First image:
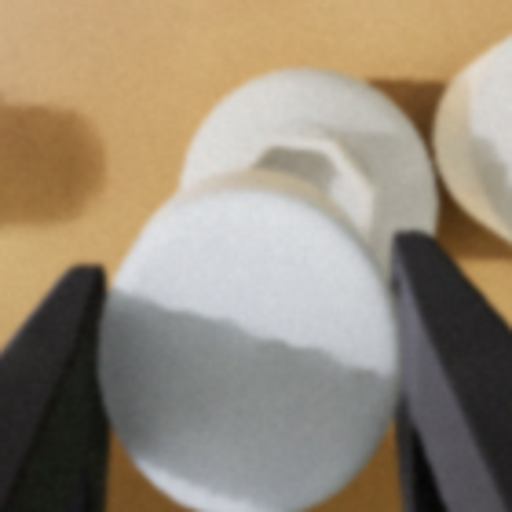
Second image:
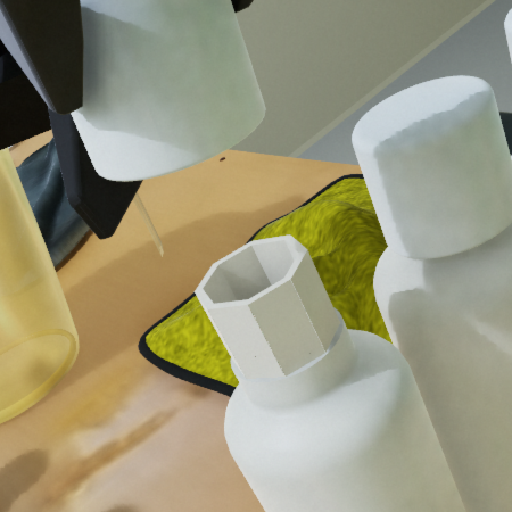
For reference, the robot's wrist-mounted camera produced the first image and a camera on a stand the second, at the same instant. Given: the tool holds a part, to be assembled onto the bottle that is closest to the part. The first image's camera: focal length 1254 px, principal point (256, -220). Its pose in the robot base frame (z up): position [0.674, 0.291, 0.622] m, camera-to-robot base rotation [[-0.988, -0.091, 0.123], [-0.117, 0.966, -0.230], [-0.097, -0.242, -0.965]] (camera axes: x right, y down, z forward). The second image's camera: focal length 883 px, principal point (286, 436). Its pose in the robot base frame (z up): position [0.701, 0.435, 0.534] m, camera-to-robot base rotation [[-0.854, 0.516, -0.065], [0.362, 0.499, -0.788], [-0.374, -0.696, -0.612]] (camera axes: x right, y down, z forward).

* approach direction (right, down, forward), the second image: [0.37, 0.70, 0.61]
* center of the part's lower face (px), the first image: (251, 304)
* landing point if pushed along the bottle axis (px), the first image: (273, 268)
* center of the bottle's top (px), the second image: (250, 270)
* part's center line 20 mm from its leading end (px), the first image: (250, 346)
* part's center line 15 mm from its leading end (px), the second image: (138, 28)
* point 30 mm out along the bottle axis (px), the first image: (269, 248)

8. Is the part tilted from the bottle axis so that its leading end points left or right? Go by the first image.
left

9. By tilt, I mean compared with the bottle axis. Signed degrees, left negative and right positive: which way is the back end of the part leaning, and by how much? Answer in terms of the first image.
+6°

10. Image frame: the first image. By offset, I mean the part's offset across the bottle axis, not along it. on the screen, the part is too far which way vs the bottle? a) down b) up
a

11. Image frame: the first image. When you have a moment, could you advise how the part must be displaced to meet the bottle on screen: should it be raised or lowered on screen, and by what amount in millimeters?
Raised, 5.5 mm

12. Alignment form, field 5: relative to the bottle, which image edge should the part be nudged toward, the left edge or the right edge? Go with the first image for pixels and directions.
Right edge

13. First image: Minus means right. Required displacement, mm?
-2.1 mm
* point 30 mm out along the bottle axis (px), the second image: (165, 98)
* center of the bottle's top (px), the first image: (291, 218)
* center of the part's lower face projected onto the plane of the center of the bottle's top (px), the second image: (254, 287)
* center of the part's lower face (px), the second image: (180, 139)

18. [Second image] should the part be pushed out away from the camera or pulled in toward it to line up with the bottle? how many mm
pushed out away from the camera, 5.9 mm

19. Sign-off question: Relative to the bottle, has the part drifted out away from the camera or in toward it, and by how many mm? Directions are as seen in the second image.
In toward the camera, 5.9 mm
